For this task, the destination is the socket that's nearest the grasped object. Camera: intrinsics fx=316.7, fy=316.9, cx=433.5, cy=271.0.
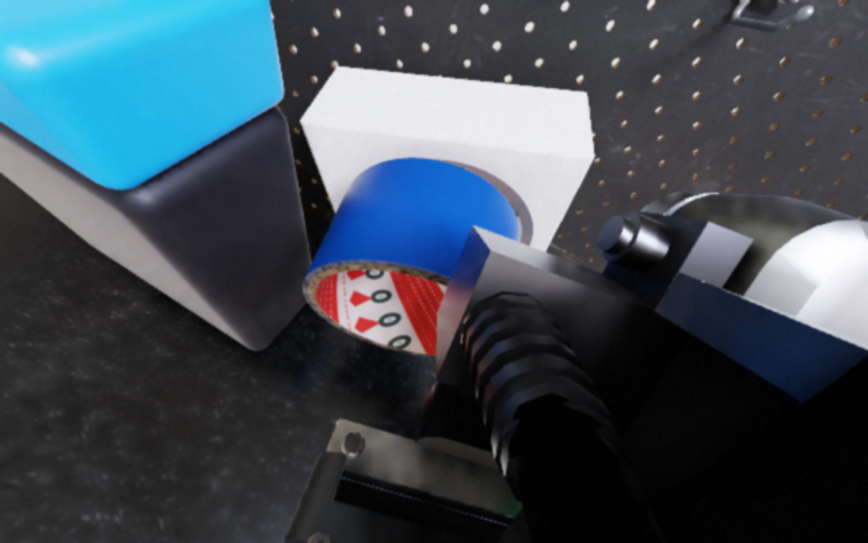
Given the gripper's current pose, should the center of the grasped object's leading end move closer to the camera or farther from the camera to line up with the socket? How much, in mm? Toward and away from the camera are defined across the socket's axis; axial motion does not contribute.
19.1 mm farther

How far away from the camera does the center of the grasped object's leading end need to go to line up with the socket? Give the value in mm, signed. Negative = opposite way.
+19.1

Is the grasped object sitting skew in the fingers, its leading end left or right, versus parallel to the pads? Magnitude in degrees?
3° left

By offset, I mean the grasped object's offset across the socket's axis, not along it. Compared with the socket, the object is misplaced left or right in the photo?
Left

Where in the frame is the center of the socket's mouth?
(443, 231)

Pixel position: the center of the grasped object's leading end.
(429, 230)

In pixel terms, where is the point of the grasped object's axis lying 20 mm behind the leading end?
(420, 264)

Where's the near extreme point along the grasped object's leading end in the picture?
(443, 160)

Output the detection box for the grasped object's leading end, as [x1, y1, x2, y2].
[344, 157, 518, 278]

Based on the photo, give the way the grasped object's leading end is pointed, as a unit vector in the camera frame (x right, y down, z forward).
[0.19, -0.83, 0.53]

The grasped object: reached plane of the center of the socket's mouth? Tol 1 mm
no

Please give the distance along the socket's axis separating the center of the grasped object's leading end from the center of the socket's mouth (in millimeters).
17.3

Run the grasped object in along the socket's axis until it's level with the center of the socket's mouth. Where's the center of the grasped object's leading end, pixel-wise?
(436, 204)

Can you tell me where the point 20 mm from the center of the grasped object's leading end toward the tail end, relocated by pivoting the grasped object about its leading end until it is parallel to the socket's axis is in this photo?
(421, 265)

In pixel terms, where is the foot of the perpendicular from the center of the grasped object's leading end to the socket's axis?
(438, 256)

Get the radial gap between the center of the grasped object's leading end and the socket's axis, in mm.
20.4
